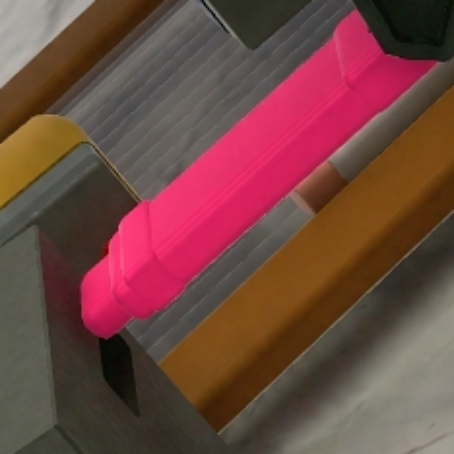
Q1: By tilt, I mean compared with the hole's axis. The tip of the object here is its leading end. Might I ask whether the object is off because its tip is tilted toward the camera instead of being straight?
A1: No
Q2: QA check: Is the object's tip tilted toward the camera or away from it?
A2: The tip is tilted 2° away from the camera.
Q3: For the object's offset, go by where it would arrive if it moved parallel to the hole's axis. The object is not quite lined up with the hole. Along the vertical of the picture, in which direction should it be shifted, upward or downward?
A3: Downward
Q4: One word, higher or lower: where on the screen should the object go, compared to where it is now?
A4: lower
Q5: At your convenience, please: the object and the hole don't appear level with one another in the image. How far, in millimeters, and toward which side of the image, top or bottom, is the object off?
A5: Toward the top, 10 mm
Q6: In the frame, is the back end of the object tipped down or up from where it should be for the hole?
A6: up
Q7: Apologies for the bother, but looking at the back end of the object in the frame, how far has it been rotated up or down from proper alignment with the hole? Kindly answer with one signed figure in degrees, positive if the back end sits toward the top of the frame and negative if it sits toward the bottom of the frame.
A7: +7°
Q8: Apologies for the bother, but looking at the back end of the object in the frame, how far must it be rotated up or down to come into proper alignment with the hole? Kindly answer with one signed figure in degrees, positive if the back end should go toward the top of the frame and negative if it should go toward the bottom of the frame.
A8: -7°
